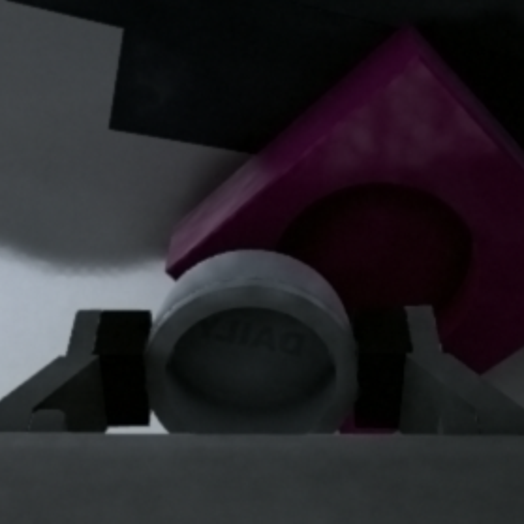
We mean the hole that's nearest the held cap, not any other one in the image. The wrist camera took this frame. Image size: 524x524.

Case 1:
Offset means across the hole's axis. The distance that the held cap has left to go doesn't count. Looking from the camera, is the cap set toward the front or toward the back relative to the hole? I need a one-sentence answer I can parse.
It is set toward the back.
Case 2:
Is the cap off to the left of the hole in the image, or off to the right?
It's off to the left.
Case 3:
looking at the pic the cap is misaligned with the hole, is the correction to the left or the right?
to the right
